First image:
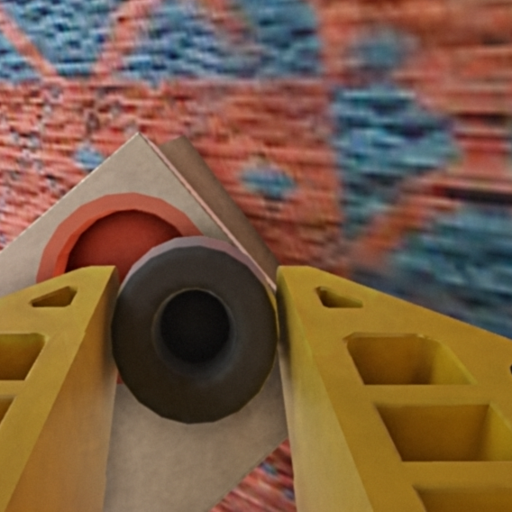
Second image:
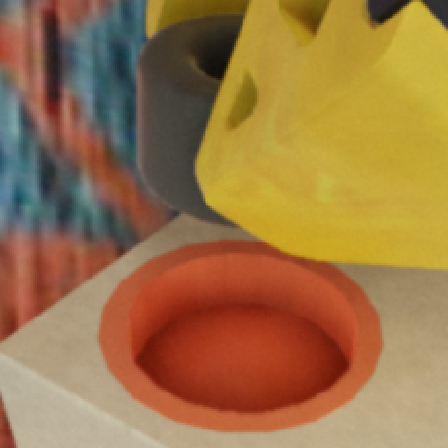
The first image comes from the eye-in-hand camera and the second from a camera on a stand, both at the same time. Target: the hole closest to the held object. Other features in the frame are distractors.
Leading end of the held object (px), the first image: [195, 319]
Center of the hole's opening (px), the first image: [125, 285]
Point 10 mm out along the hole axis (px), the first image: [116, 292]
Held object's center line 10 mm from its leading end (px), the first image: [194, 329]
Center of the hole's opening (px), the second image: [245, 326]
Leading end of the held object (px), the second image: [252, 170]
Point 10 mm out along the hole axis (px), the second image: [246, 259]
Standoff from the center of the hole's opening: 12.3 mm
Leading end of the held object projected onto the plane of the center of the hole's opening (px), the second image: [250, 253]
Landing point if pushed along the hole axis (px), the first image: [199, 308]

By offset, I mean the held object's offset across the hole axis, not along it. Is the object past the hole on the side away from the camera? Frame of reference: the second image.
Yes

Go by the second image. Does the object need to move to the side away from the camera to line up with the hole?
No

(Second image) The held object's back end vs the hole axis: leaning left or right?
Left

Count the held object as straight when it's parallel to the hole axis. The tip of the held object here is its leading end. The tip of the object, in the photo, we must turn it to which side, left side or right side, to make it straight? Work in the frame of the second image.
left

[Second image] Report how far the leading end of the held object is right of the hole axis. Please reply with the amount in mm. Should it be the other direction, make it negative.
0.5

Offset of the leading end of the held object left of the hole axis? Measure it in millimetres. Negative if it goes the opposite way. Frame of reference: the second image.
-0.5

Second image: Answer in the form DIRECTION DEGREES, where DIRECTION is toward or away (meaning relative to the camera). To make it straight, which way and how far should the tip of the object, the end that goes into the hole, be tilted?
away 2
